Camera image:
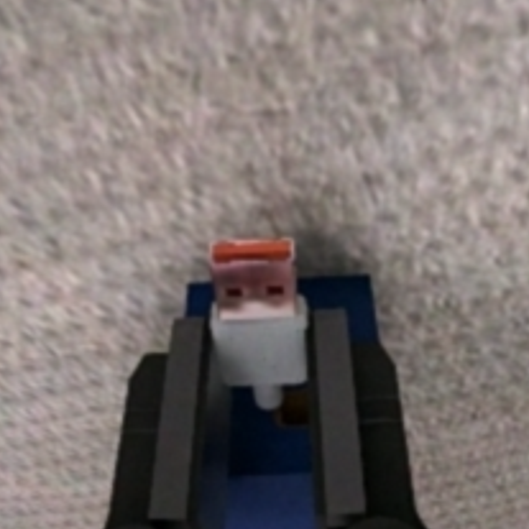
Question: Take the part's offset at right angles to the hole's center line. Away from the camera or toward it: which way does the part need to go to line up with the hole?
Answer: away
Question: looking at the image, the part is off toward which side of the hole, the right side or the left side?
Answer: the left side
